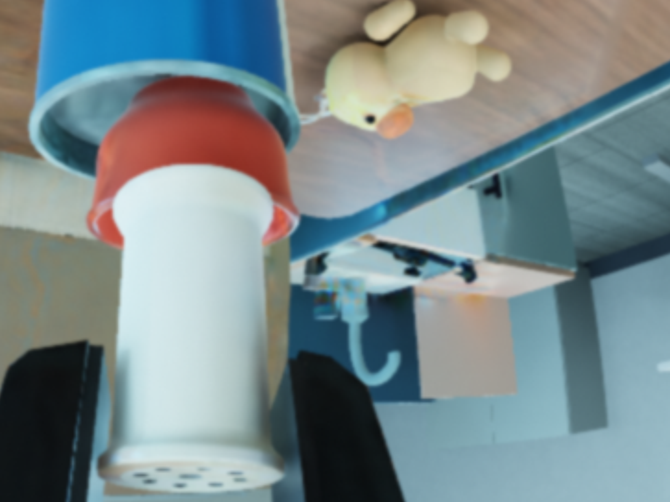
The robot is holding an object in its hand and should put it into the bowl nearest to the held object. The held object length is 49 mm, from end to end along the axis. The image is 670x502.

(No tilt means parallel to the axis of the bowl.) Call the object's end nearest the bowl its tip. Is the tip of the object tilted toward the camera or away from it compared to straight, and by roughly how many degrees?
Away from the camera, 11.7°

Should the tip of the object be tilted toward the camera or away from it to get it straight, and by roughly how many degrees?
Toward the camera, 11.7°

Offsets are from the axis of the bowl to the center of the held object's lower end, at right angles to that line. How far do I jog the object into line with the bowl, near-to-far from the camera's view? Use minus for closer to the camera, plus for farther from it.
+26 mm

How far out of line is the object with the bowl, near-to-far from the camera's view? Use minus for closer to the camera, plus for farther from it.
-26 mm

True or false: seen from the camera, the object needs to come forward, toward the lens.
False
